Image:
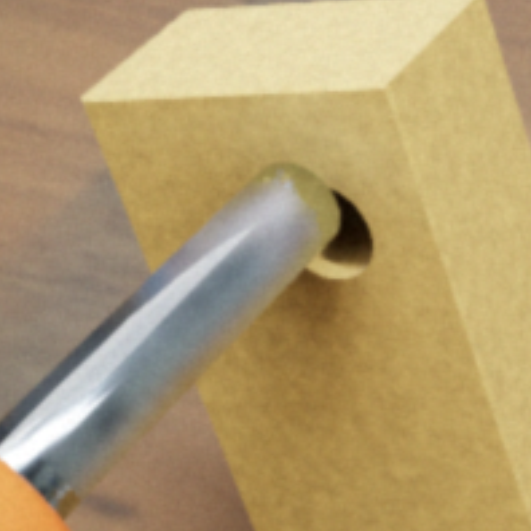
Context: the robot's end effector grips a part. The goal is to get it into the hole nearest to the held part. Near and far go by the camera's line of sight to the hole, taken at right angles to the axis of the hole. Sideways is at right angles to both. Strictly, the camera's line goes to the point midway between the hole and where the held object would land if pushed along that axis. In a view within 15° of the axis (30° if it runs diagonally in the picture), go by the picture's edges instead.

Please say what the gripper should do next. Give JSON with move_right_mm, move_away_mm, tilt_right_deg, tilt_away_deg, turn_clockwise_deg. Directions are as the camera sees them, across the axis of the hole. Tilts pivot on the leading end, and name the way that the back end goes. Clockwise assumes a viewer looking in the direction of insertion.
{"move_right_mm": 3.1, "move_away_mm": 2.5, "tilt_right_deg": 0, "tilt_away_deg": -1, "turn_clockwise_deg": 0}
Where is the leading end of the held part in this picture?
[298, 203]
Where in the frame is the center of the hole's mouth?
[322, 231]
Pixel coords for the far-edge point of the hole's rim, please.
[294, 259]
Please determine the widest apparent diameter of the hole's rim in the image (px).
114 px
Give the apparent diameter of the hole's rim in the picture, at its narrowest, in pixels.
80 px
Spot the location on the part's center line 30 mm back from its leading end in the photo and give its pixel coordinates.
[94, 408]
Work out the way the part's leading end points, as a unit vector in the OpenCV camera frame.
[0.37, -0.52, 0.77]
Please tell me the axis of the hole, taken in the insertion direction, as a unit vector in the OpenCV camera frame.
[0.37, -0.52, 0.77]
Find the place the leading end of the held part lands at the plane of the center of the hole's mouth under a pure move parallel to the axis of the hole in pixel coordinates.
[310, 191]
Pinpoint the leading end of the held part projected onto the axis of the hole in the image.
[310, 243]
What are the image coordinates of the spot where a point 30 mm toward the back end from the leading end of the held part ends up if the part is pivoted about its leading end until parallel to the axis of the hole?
[96, 404]
